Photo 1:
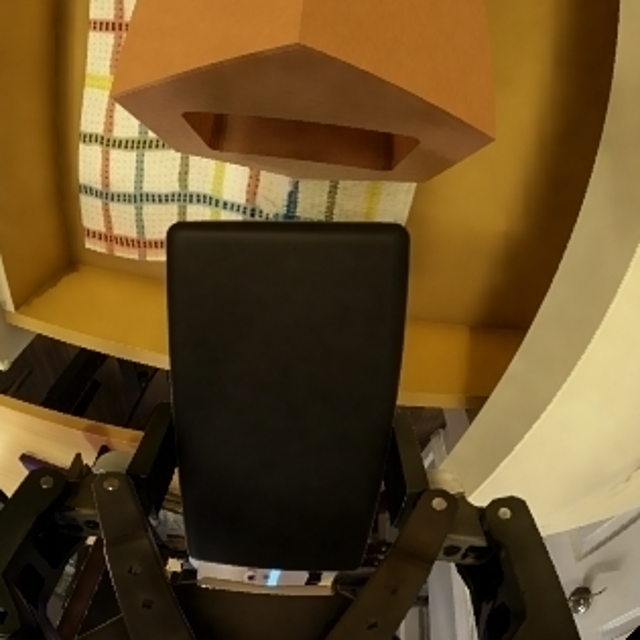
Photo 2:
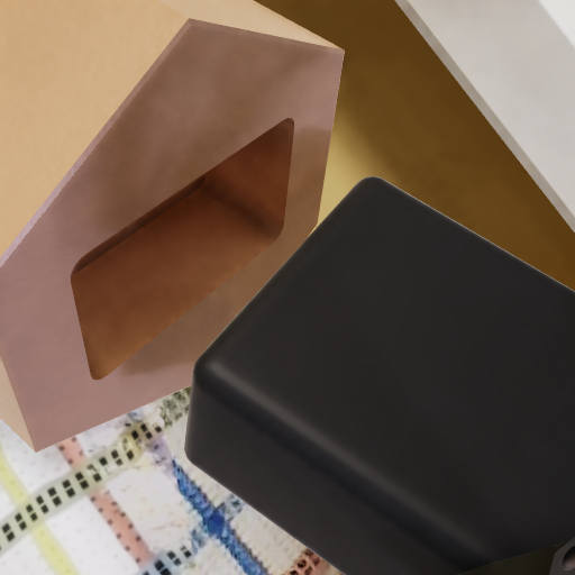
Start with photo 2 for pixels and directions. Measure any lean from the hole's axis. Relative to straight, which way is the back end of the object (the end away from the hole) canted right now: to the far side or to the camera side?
Far side

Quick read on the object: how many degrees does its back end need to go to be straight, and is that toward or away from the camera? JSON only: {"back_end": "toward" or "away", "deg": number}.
{"back_end": "toward", "deg": 9}

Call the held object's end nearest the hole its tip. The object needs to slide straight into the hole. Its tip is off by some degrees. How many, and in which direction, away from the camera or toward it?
9 degrees, toward the camera.

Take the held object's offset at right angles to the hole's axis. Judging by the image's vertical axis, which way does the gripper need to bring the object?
Up

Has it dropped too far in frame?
Yes
